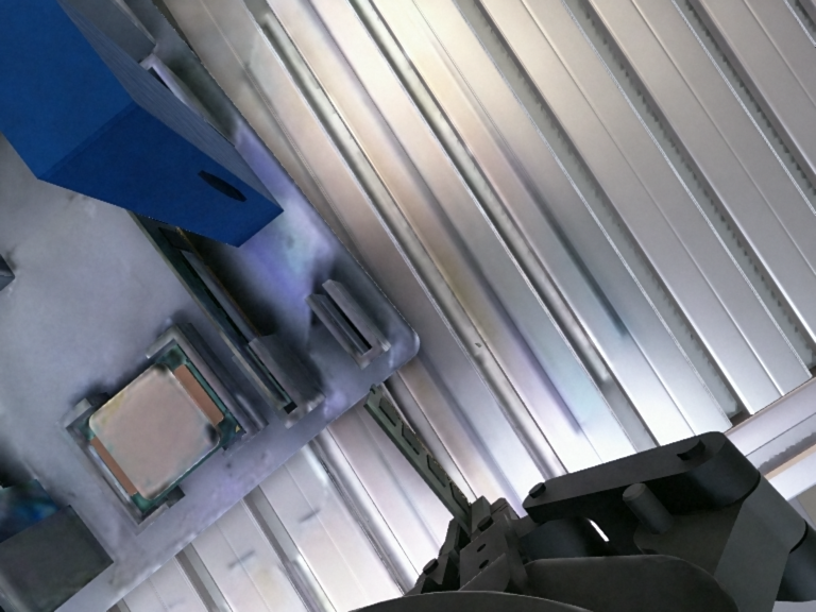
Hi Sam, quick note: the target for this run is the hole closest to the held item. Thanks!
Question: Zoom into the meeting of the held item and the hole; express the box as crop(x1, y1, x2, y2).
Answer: crop(120, 122, 610, 612)
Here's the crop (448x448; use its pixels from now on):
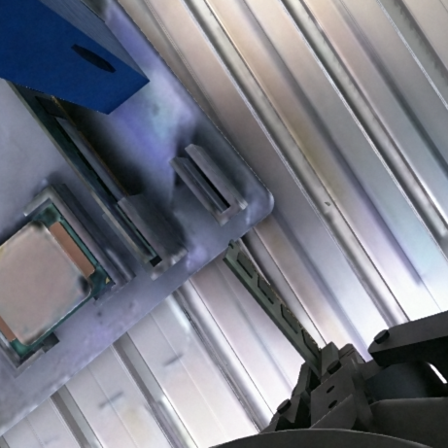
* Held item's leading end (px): (227, 248)
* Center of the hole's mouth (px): (96, 60)
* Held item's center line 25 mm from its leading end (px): (266, 296)
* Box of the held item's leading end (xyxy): [222, 238, 232, 259]
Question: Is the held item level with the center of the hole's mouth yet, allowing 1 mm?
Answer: No
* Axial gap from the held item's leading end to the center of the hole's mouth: 83 mm
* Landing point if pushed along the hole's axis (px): (102, 87)
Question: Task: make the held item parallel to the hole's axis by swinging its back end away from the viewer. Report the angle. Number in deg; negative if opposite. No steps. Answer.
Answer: -3
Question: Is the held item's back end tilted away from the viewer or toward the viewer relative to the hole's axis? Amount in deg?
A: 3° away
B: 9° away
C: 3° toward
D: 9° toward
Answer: A
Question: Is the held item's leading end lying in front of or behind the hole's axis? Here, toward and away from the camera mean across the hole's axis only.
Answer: Behind
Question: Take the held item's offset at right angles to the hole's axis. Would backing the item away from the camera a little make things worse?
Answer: Yes
